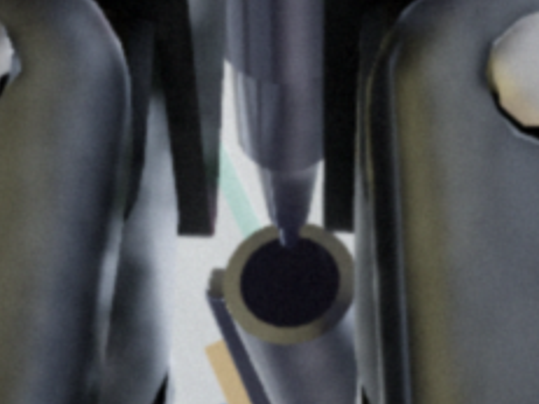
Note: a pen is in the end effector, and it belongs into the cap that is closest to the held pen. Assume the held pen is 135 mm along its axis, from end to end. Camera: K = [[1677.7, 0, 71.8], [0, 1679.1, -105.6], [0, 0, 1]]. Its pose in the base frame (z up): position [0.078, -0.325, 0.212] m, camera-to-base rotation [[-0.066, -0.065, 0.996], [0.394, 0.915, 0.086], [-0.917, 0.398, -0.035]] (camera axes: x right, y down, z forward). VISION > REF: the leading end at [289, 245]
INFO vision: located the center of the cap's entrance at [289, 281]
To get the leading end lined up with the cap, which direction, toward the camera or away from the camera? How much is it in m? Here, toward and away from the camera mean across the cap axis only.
toward, 0.0014 m

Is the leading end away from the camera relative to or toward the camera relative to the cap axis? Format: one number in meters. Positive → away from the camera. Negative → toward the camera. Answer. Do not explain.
0.0014

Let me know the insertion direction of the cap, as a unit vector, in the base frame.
[0.67, 0.74, -0.01]

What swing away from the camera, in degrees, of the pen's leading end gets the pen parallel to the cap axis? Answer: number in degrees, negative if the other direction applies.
3

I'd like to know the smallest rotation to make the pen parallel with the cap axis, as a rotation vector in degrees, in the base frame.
[-7, 6, -2]

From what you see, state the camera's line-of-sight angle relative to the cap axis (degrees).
28 degrees

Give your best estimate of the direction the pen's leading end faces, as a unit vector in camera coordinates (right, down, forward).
[0.11, 0.71, 0.70]

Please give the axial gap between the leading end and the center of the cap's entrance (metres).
0.0028 m

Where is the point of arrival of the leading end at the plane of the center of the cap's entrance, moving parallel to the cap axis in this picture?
[295, 262]

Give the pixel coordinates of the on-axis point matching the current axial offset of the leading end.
[283, 264]
